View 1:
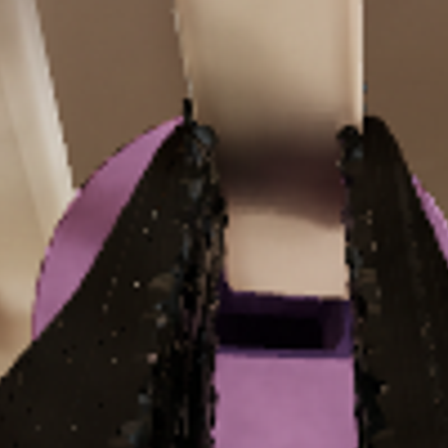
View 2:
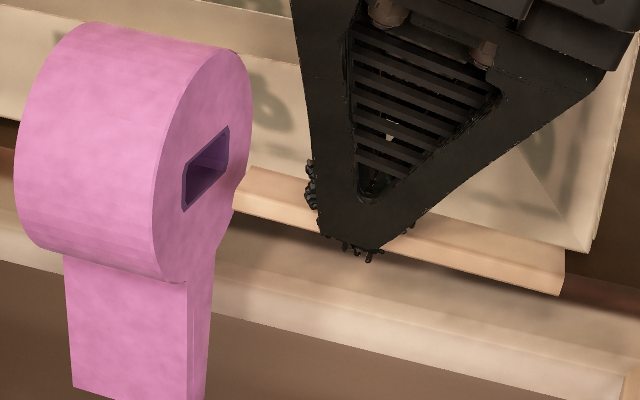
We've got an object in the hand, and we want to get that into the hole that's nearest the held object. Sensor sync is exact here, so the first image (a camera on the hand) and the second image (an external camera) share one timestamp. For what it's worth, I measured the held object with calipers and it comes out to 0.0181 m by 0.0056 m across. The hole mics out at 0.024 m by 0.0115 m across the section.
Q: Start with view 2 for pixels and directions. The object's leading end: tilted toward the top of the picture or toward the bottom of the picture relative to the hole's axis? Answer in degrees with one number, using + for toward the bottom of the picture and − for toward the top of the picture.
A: -1.1

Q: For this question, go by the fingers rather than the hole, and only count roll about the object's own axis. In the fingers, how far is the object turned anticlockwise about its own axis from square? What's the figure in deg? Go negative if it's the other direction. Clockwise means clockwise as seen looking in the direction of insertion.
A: -5.6

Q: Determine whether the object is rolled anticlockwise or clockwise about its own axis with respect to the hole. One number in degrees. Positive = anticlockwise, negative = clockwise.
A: -4.9

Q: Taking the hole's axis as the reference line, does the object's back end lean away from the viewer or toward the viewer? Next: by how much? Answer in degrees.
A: away, 10.5°

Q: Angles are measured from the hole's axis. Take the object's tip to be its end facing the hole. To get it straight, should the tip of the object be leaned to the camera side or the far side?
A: Lean it 10.5° to the far side.

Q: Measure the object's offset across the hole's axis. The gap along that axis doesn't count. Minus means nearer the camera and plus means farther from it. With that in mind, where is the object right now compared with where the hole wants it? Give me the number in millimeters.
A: -3 mm

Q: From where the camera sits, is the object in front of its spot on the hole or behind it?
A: in front

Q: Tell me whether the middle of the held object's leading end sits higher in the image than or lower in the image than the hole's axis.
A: lower

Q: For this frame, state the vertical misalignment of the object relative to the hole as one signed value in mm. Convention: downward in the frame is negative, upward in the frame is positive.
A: -3 mm
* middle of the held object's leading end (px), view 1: (296,273)
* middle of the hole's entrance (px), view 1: (257,305)
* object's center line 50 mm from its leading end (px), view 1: (273,53)
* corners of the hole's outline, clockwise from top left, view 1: (173,259), (342,267), (343,352), (166,344)
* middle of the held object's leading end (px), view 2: (242,186)
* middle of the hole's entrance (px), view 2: (206,167)
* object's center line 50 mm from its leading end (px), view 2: (438,238)
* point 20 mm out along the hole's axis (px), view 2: (279,185)
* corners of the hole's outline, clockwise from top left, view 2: (186,166), (226,129), (224,169), (185,208)
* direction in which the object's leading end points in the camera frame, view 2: [-0.96, -0.25, 0.09]
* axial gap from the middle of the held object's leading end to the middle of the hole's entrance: 12 mm
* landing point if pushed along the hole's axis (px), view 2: (199,176)
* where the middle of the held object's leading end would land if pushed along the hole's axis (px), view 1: (288,302)

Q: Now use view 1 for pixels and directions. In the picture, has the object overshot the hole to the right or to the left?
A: It has overshot to the right.
